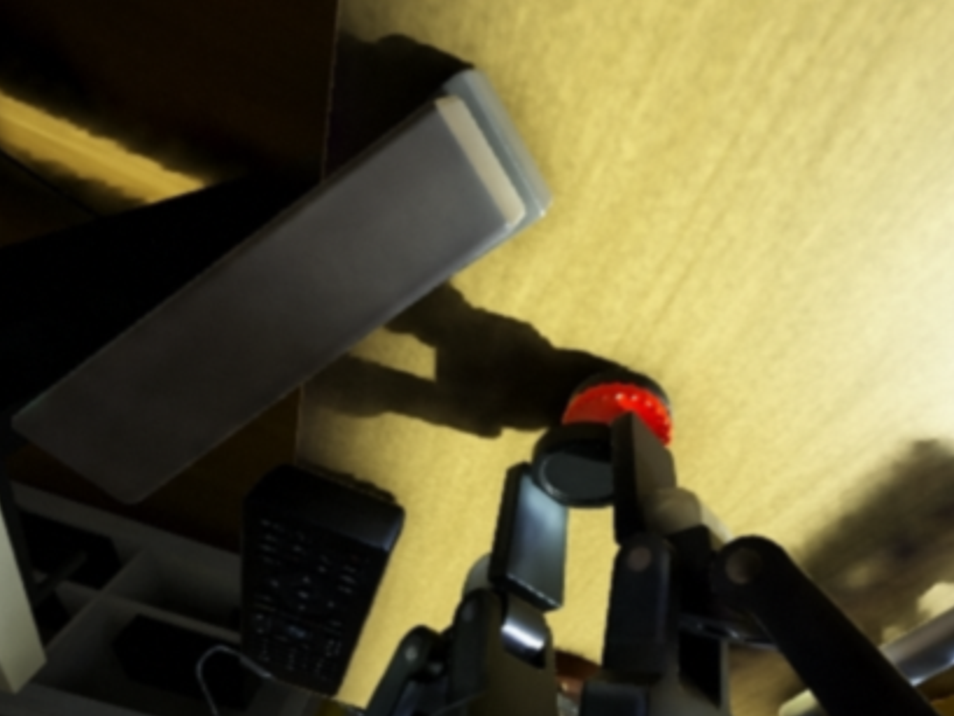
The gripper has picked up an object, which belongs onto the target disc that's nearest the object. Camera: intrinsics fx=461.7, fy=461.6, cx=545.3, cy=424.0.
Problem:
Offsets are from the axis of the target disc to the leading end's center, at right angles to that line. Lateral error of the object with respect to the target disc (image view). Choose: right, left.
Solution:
Left

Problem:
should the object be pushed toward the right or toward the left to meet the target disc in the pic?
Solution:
toward the right

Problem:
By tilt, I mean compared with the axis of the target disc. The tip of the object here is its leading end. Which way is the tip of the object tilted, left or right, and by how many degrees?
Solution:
Left, 3 degrees

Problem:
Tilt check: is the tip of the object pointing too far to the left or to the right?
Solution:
left

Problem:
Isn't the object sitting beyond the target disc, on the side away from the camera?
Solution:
Yes

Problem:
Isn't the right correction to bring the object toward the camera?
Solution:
Yes

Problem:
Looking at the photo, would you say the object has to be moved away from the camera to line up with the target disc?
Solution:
No

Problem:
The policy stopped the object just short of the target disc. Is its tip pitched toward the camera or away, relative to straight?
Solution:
Its tip is pitched toward the camera.
